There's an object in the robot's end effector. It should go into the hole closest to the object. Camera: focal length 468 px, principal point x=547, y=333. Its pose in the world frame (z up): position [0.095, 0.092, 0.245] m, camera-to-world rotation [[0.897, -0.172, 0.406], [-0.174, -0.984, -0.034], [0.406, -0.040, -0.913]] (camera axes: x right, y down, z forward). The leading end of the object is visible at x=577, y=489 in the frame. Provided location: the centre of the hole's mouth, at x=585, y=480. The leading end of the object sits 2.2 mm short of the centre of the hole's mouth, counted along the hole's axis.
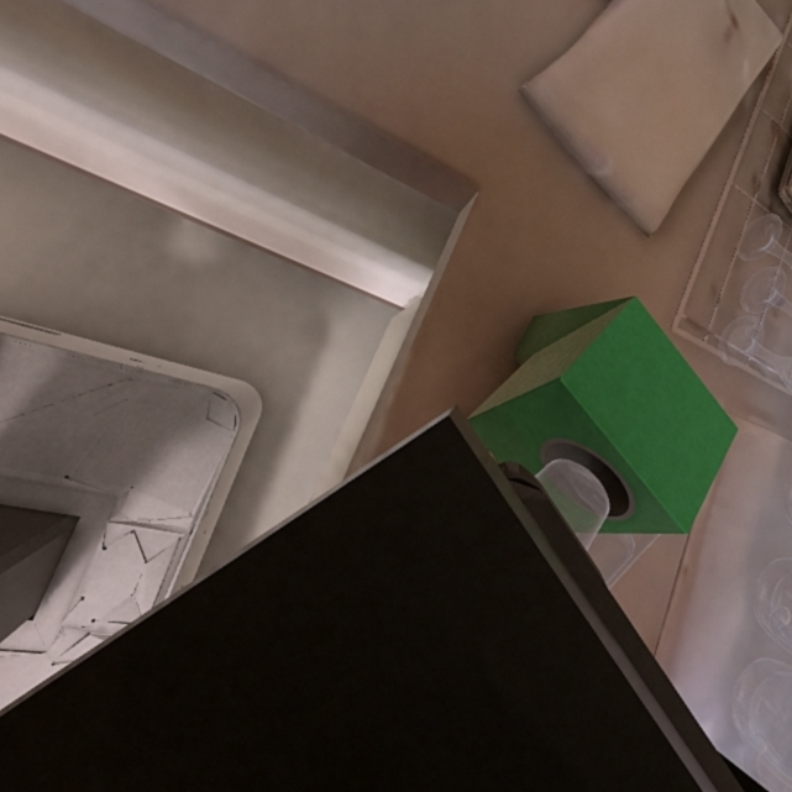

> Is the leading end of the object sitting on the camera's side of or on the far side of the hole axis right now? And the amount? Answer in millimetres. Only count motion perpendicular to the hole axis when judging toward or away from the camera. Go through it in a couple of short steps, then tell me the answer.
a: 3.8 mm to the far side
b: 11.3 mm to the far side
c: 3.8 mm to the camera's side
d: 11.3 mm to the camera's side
Leading end at x=577, y=489, hole at x=585, y=480
Gap along the axis ≈ 2.2 mm
Pushed straight in, it lands at x=580, y=484
Its miss has a component of 5.6 px away from the camera
Scale that way ≈ 1.46 px/mm
Offset = 5.6 / 1.46 = 3.8 mm
So: a
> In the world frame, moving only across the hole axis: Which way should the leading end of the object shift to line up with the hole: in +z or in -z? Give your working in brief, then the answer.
Move right ≈ 0.4 mm, along [0.51, -0.68, 0.52]
Move away from the camera ≈ -3.8 mm, along [0.00, -0.60, -0.80]
z: 0.4 × 0.52 + -3.8 × -0.8 = 3.2 mm
So: +z
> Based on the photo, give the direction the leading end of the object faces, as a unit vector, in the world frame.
[0.87, 0.27, -0.41]
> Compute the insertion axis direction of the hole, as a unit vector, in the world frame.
[0.86, 0.41, -0.31]
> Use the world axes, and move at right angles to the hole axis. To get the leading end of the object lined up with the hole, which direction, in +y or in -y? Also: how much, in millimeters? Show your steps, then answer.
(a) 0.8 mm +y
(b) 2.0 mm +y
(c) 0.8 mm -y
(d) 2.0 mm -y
Move right ≈ 0.4 mm, along [0.51, -0.68, 0.52]
Move away from the camera ≈ -3.8 mm, along [0.00, -0.60, -0.80]
y: 0.4 × -0.68 + -3.8 × -0.6 = 2.0 mm
So: b
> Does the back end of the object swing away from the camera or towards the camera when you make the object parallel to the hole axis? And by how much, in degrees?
10° away
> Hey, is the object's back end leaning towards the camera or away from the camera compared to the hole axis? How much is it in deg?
10° towards
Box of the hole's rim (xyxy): [545, 442, 629, 516]
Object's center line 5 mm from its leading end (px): x=569, y=499
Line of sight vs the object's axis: 54°
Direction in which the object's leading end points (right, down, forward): [0.56, -0.40, 0.72]
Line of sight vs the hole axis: 62°
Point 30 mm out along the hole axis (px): x=529, y=558
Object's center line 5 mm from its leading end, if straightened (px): x=568, y=500
